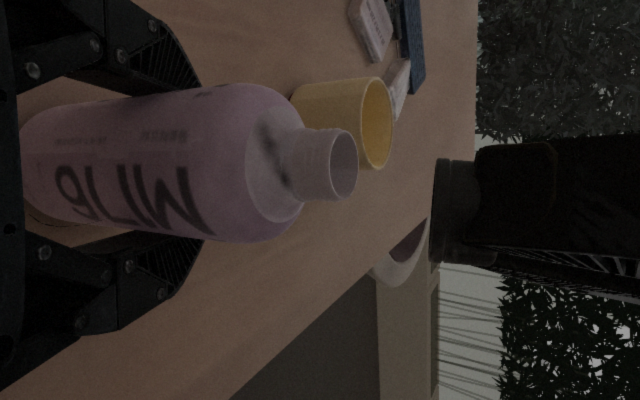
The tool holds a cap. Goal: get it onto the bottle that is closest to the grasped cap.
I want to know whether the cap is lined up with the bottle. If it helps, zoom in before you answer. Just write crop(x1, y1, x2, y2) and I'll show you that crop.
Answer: crop(260, 50, 550, 340)
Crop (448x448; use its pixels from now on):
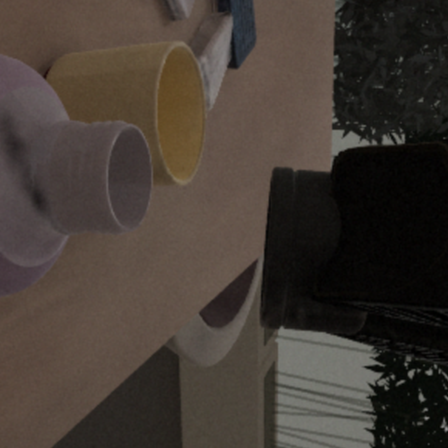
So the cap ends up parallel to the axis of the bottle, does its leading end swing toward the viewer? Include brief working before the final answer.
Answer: Leading end at (265, 247)
10 mm back along its center line: (321, 251)
If it were straight, that would be at (321, 250)
The difference has a component of 2.1 px away from the viewer
At about 0.88 px/mm, that's 2.1 / 0.88 = 2.4 mm
Its back end leans asin(2.4 / 10) = 14° that way, so its leading end points toward the viewer
Answer: No
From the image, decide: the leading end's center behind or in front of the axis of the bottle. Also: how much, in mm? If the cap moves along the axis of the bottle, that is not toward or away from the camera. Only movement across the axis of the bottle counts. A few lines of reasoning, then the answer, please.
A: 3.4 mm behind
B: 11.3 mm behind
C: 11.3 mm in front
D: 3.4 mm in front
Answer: Leading end at (265, 247), bottle at (130, 178)
Gap along the axis ≈ 30.9 mm
Pushed straight on, it lands at (121, 237)
Its miss has a component of 6.9 px toward the viewer
Scale that way ≈ 2.02 px/mm
Offset = 6.9 / 2.02 = 3.4 mm
Answer: D
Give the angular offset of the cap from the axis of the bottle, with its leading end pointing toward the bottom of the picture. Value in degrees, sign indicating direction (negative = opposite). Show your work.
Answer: Leading end at (265, 247)
10 mm back along its center line: (321, 251)
If it were straight, that would be at (321, 250)
The difference has a component of 1.6 px toward the bottom of the picture
At about 5.39 px/mm, that's 1.6 / 5.39 = 0.3 mm
Its back end leans asin(0.3 / 10) = 2° that way, so its leading end points toward the top of the picture
Answer: -2
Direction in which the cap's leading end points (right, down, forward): [-0.96, -0.08, 0.26]
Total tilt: 14°
